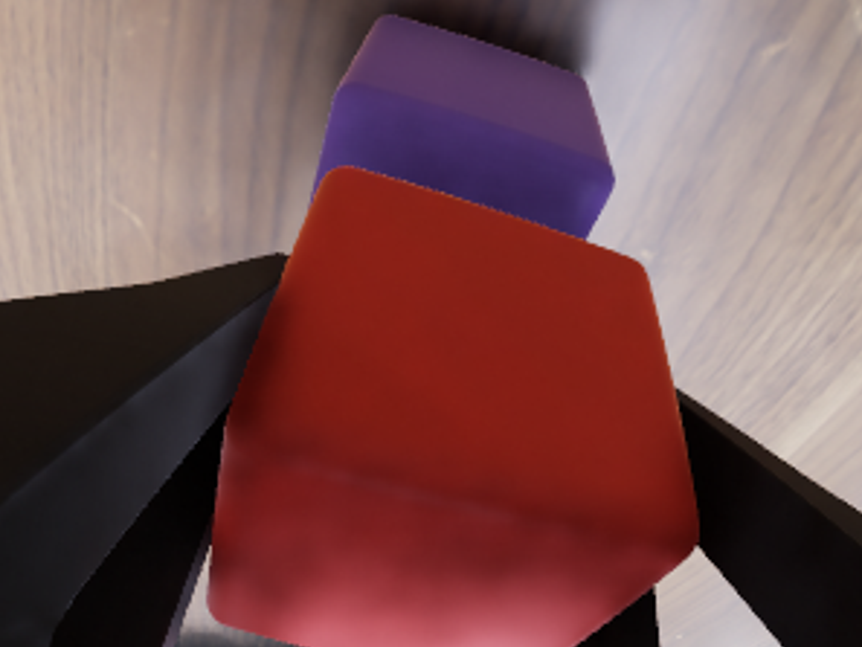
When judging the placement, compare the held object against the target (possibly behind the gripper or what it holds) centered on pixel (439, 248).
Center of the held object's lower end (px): (446, 324)
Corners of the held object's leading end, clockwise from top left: (333, 154), (649, 257), (524, 447), (280, 379)
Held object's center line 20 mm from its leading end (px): (433, 437)
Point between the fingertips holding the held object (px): (449, 350)
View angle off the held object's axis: 41°
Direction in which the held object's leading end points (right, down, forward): [0.15, -0.71, 0.69]
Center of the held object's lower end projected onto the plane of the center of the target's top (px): (453, 264)
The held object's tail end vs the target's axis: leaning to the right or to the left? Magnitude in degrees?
0°
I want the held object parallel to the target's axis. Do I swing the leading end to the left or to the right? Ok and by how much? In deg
0°
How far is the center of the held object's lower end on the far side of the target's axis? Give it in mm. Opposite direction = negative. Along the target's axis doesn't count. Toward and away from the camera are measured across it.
2.6
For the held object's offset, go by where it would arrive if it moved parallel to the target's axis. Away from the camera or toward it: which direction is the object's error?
Away from the camera.
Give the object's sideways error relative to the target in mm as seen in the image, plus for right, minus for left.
+2.3 mm
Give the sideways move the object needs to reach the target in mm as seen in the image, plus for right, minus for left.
-2.3 mm
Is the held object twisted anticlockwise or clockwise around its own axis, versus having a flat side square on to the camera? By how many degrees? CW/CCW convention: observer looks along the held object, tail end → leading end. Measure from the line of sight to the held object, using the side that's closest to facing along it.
14° clockwise
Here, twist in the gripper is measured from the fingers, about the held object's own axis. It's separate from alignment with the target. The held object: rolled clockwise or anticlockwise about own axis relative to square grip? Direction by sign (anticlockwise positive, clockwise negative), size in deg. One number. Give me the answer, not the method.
0
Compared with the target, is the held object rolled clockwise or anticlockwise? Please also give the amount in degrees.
1° clockwise
